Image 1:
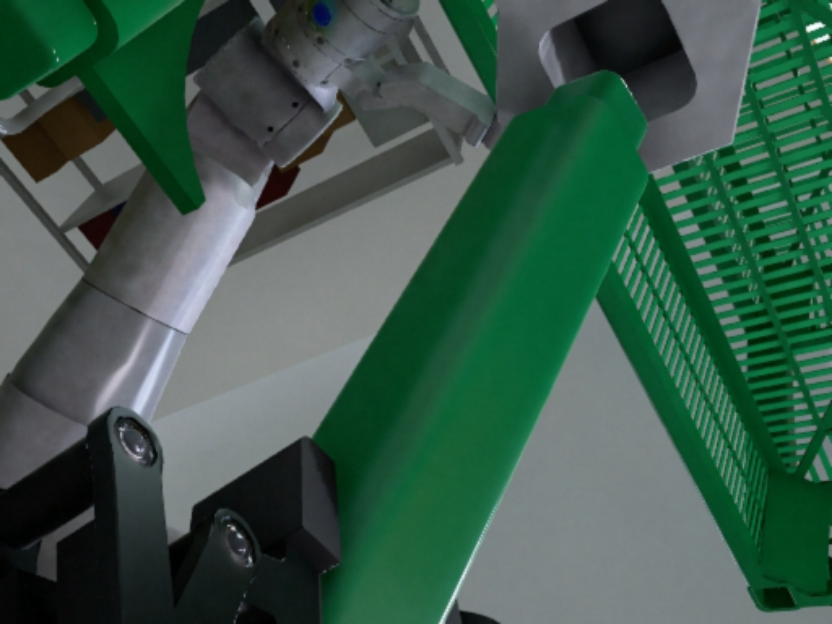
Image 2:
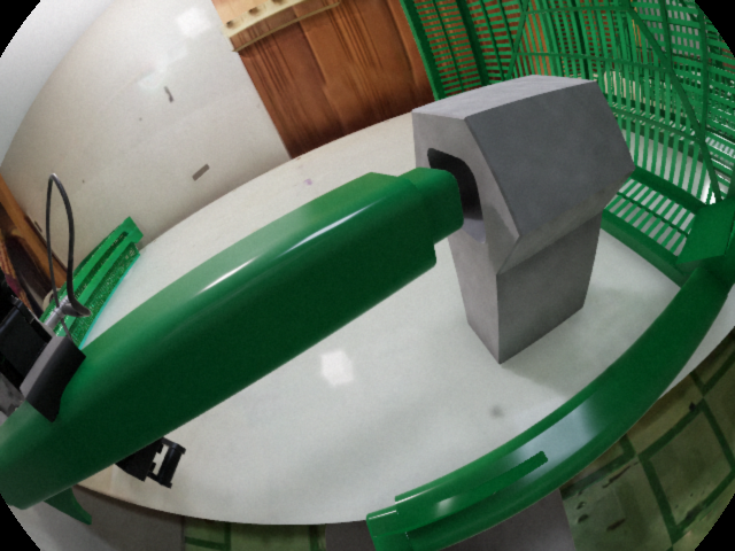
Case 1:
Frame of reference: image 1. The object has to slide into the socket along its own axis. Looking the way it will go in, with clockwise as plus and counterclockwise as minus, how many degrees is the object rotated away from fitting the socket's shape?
-2°

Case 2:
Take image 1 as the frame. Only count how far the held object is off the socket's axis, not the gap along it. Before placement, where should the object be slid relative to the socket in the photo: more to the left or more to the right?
It should be slid more to the right.

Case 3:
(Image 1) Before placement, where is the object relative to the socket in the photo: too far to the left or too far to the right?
It's too far to the left.

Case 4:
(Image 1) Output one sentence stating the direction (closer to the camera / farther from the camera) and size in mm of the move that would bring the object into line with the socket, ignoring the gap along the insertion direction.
Move it 6.0 mm closer to the camera.

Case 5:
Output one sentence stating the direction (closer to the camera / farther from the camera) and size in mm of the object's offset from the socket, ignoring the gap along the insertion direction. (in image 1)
The object is 6.0 mm farther from the camera.

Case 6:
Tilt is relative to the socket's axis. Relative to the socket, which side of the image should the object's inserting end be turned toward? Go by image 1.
Left

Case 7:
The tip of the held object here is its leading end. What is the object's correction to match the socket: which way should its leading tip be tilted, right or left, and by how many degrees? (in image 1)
Left, 8 degrees

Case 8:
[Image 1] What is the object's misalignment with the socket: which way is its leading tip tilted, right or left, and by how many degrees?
Right, 8 degrees

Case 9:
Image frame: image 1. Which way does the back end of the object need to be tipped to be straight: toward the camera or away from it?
The back end needs to be tipped toward the camera.

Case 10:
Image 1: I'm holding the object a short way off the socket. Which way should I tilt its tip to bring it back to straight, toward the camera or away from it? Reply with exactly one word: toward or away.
away

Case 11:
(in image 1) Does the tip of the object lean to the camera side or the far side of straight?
It leans to the camera side, by 14°.
